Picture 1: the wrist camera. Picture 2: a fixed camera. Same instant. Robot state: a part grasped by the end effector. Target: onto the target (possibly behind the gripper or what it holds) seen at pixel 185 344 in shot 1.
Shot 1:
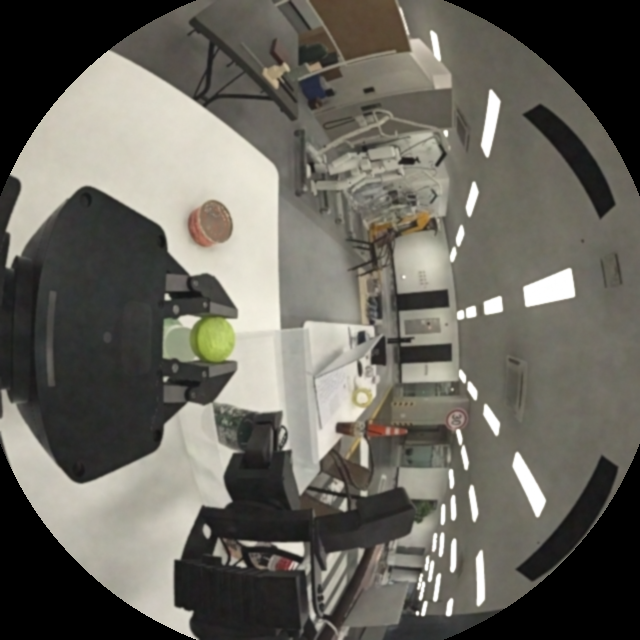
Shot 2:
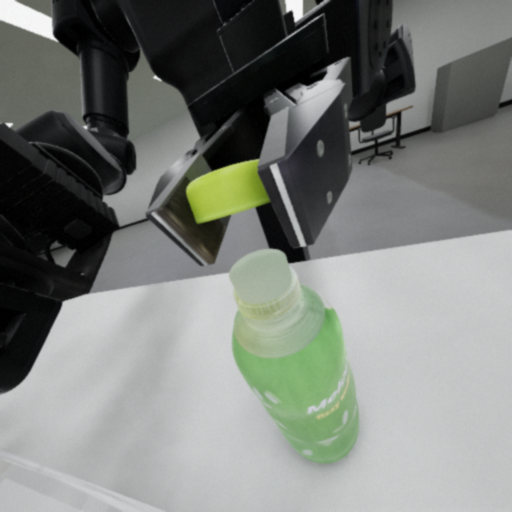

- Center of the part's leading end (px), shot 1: (209, 339)
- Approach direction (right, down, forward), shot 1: [-0.91, 0.07, 0.41]
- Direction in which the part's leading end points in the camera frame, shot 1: [-0.80, 0.06, 0.60]
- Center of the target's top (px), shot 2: (256, 265)
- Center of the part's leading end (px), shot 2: (240, 209)
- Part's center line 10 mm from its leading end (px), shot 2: (231, 179)
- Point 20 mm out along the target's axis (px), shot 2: (240, 223)
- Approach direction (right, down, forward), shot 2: [0.32, 0.82, 0.48]
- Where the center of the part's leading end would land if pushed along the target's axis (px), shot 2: (263, 268)
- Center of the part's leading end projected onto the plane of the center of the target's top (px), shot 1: (189, 339)
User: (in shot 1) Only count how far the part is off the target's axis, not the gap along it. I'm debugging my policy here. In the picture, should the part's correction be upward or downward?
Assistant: Downward
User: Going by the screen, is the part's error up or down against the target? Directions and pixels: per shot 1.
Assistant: The error is up on the screen.
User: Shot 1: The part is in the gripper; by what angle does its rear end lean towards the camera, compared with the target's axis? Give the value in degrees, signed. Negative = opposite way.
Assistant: 12.4
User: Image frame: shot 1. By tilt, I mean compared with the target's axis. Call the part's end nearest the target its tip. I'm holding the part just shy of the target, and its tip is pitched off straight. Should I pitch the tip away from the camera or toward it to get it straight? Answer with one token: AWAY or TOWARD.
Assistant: TOWARD
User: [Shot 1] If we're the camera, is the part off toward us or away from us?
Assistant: away from us
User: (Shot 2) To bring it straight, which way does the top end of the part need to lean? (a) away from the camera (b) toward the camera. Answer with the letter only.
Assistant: b
